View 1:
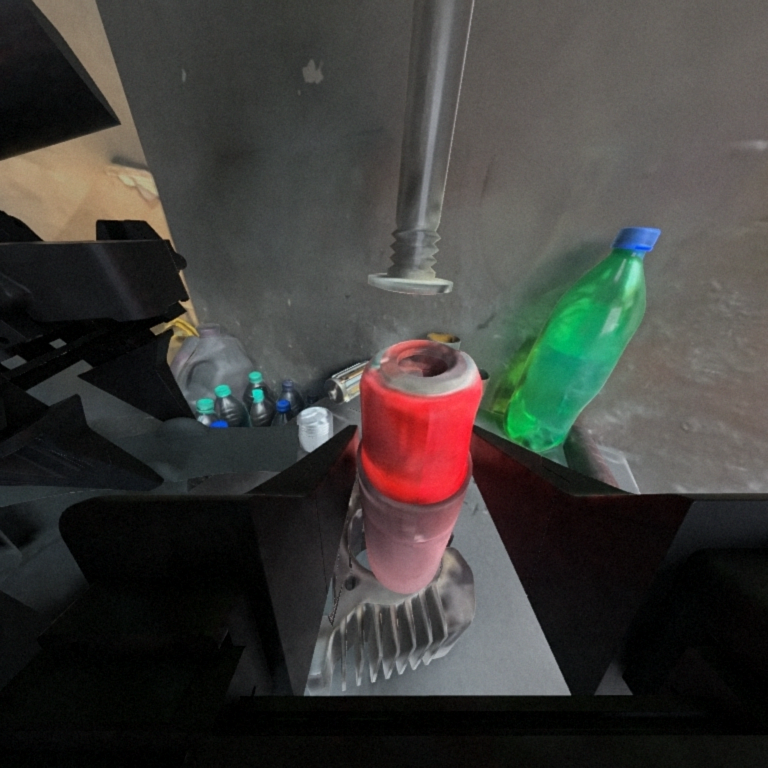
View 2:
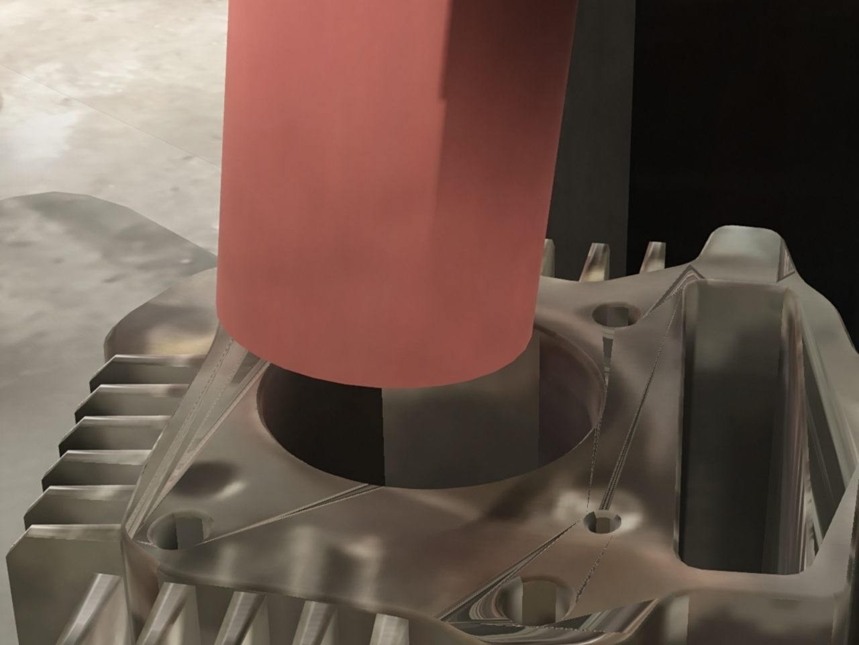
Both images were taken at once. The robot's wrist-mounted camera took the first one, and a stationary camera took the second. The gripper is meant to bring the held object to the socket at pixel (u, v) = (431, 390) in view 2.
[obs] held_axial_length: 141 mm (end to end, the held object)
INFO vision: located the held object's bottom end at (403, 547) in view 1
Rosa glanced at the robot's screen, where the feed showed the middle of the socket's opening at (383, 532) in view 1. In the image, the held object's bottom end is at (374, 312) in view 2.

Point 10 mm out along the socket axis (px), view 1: (384, 524)
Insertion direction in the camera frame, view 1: [-0.08, 0.85, 0.51]
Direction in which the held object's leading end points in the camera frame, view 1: [0.00, 0.81, 0.59]
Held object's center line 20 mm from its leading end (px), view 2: (386, 185)
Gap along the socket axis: 4.5 mm
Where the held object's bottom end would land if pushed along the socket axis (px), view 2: (375, 339)
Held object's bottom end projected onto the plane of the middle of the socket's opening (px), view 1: (402, 551)
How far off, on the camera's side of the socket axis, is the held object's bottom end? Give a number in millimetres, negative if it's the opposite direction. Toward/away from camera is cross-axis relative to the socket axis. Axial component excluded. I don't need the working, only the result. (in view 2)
-14.8
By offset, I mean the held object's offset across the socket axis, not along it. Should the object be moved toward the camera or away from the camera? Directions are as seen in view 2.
toward the camera
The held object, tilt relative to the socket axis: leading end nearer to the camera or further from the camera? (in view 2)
Nearer
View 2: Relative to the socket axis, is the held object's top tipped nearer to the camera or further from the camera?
Further
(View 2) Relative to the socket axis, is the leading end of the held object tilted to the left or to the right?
Left
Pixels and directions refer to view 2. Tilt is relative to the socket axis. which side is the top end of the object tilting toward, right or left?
right
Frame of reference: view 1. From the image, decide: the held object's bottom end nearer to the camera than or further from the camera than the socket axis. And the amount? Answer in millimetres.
8.0 mm nearer
